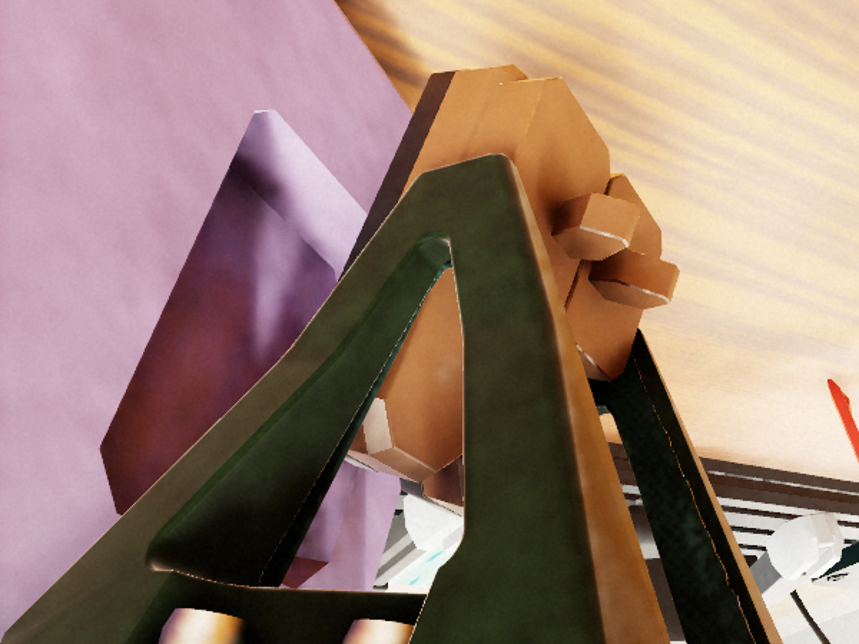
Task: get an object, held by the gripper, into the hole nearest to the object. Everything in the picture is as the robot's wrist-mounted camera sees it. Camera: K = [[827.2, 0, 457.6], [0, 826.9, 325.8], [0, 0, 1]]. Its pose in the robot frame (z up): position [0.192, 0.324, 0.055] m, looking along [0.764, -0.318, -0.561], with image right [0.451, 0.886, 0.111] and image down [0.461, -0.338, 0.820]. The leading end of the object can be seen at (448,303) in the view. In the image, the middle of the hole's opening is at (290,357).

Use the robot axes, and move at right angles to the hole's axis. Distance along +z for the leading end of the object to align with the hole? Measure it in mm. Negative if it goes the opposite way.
13.2

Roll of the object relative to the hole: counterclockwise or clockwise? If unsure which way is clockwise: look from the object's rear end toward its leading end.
Counterclockwise

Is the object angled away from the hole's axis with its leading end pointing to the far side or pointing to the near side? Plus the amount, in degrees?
8° to the far side

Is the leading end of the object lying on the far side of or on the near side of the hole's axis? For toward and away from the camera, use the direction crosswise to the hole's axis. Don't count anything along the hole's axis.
Far side

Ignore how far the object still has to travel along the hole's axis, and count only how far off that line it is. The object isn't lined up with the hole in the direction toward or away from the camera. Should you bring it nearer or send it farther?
Nearer

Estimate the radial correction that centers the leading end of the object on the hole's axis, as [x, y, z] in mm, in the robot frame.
[-7.9, -5.3, 13.2]

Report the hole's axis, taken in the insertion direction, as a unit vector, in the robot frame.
[0.00, -0.93, -0.38]

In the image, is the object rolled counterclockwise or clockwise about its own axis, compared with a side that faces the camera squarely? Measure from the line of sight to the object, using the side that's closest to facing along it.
Clockwise

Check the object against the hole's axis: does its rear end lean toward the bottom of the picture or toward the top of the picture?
Down

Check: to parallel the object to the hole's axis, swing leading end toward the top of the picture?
No

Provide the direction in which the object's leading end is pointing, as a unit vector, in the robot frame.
[0.08, -0.85, -0.52]

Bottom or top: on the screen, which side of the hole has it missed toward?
top

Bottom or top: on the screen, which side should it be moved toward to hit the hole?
bottom

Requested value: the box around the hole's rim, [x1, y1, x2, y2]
[76, 95, 420, 599]

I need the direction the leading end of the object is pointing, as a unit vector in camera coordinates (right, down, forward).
[-0.78, -0.10, 0.62]

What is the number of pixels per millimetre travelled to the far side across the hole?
4.1

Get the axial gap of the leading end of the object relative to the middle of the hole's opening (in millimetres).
22.5

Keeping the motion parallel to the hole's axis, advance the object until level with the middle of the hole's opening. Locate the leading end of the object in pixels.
(341,305)
